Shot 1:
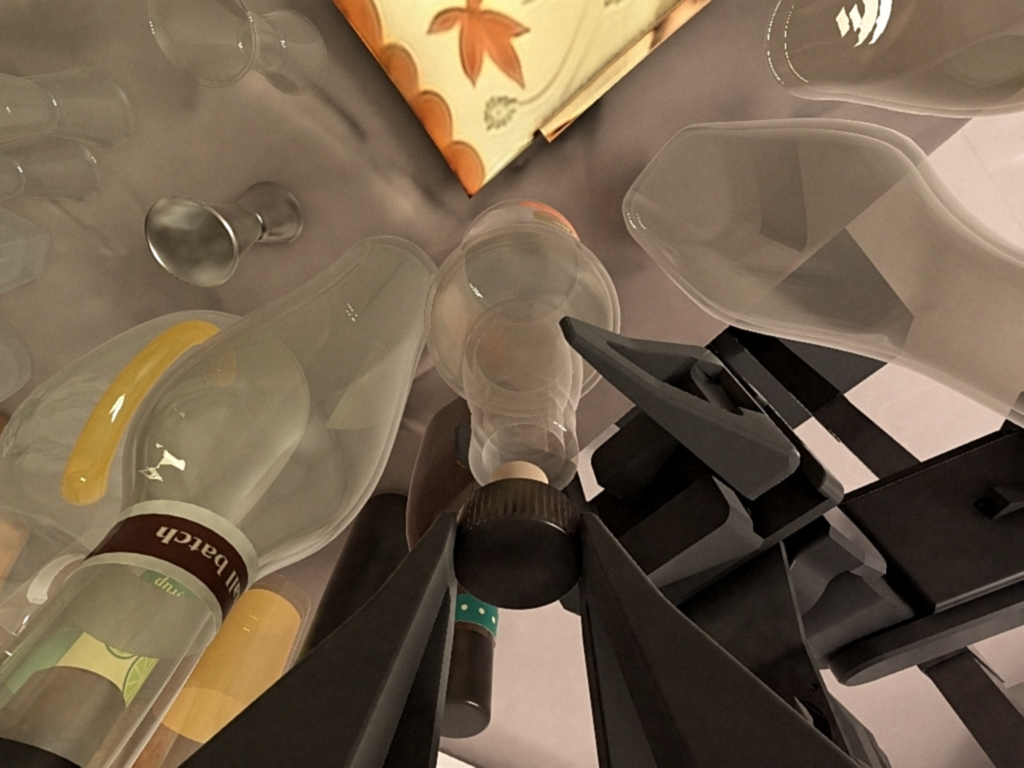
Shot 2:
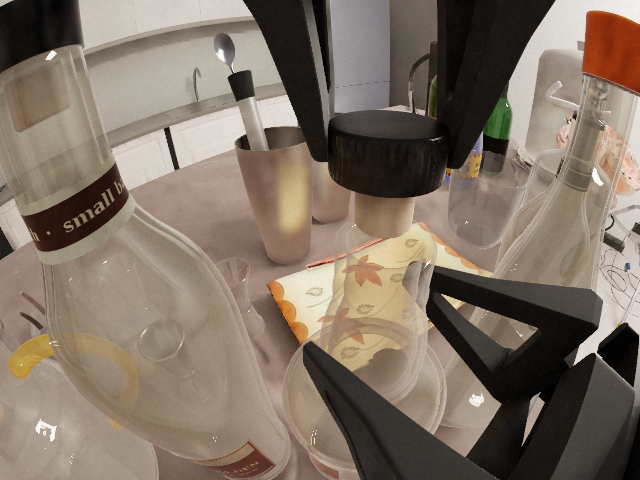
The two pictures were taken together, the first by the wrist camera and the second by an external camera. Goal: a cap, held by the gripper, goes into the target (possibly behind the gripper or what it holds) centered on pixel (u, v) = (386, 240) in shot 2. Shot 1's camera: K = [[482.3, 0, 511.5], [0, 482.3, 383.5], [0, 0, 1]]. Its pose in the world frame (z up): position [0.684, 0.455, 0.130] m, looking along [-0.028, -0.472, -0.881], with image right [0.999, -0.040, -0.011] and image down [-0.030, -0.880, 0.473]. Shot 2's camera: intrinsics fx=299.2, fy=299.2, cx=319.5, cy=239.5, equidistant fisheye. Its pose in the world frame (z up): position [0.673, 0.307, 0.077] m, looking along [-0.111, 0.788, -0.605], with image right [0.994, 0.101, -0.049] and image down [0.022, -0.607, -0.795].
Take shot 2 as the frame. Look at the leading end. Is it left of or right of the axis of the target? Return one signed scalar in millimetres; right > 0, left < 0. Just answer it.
-1.4
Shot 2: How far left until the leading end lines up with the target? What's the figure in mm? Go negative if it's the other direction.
-1.4
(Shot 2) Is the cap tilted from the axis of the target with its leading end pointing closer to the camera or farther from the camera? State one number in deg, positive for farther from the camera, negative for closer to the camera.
-1
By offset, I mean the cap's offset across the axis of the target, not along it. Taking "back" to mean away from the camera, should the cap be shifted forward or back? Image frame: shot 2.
back
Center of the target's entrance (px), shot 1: (523, 460)
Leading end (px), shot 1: (518, 482)
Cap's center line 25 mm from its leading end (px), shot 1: (517, 558)
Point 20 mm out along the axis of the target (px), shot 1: (524, 513)
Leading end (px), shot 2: (382, 223)
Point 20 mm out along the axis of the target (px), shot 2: (392, 176)
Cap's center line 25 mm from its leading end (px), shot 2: (388, 131)
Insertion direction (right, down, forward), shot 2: [0.05, 0.79, 0.61]
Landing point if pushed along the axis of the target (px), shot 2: (381, 243)
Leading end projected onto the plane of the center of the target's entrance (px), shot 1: (518, 466)
